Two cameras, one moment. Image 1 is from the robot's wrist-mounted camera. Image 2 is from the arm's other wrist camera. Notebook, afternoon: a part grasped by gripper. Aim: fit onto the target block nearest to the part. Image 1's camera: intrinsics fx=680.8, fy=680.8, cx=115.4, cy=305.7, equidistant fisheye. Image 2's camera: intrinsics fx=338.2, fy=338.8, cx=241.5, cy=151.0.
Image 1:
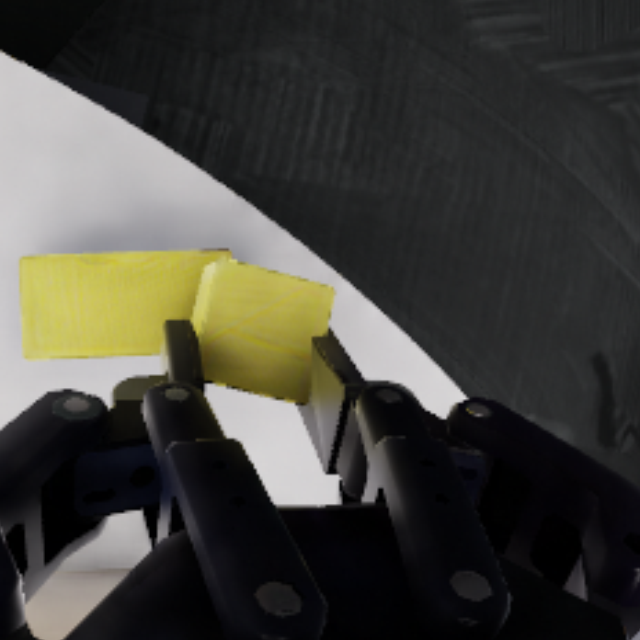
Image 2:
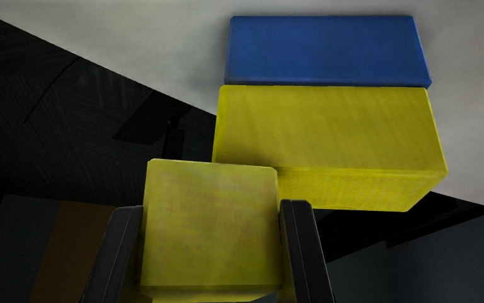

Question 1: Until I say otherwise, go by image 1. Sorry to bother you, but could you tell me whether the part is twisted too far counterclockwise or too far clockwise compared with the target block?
Clockwise
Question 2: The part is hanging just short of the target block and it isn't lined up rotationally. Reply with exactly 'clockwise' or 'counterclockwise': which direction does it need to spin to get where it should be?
counterclockwise
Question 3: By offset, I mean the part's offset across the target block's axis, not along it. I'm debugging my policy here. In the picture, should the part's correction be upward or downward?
Upward
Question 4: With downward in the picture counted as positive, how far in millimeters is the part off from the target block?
+7.1 mm
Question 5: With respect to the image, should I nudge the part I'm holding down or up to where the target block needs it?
up
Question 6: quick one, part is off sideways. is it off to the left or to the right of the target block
to the right
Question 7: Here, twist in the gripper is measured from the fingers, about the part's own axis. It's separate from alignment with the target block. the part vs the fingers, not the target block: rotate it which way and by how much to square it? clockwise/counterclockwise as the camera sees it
counterclockwise, 11.9°
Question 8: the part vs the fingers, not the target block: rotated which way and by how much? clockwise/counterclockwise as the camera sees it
clockwise, 11.9°
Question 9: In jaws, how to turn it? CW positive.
-11.9°
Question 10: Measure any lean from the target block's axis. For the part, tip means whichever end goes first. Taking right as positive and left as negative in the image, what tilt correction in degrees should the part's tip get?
-5.3°
